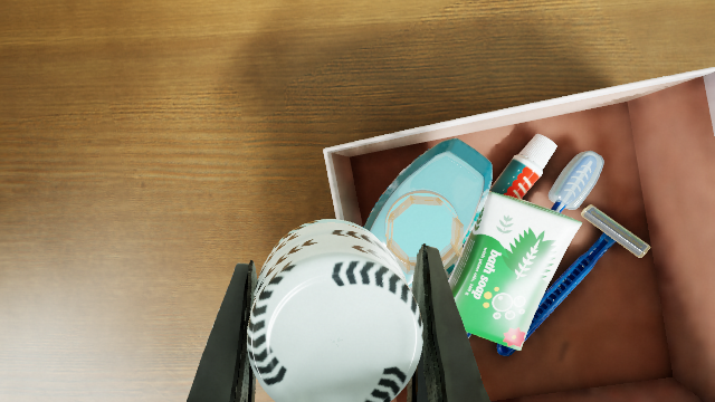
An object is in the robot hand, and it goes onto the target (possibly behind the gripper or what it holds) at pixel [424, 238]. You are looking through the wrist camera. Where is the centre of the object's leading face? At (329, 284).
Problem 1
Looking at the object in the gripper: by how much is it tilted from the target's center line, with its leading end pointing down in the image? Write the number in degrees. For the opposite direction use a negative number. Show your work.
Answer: Leading end at (329, 284)
30 mm back along its center line: (335, 333)
If it were straight, that would be at (301, 324)
The difference has a component of 9.0 px down in the image
At about 5.44 px/mm, that's 9.0 / 5.44 = 1.7 mm
Its back end leans asin(1.7 / 30) = 3° that way, so its leading end points up in the image
=> -3
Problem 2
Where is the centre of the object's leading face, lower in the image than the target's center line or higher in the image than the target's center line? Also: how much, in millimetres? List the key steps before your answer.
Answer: Leading end at (329, 284), target at (424, 238)
Gap along the axis ≈ 42.1 mm
Pushed straight on, it lands at (350, 253)
Its miss has a component of 16.2 px down in the image
Scale that way ≈ 3.01 px/mm
Offset = 16.2 / 3.01 = 5.4 mm
=> lower, 5.4 mm
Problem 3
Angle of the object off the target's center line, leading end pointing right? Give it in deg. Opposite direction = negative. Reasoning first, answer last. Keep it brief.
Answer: Leading end at (329, 284)
30 mm back along its center line: (335, 333)
If it were straight, that would be at (301, 324)
The difference has a component of 33.2 px right
At about 5.48 px/mm, that's 33.2 / 5.48 = 6.1 mm
Its back end leans asin(6.1 / 30) = 12° that way, so its leading end points left
=> -12
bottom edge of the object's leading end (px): (329, 347)
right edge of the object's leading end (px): (395, 281)
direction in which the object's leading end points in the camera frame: [-0.10, -0.12, 0.99]
